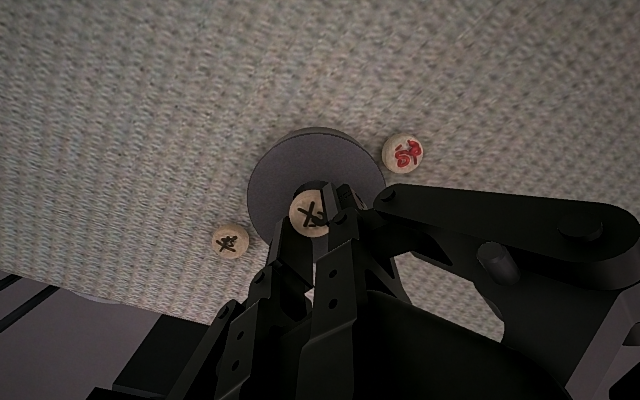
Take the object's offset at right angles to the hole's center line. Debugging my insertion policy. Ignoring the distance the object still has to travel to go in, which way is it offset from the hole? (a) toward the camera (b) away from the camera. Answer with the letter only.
a

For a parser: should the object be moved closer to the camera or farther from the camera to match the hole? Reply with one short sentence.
It should be moved farther from the camera.

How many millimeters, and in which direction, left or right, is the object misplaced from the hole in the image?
2.3 mm, left
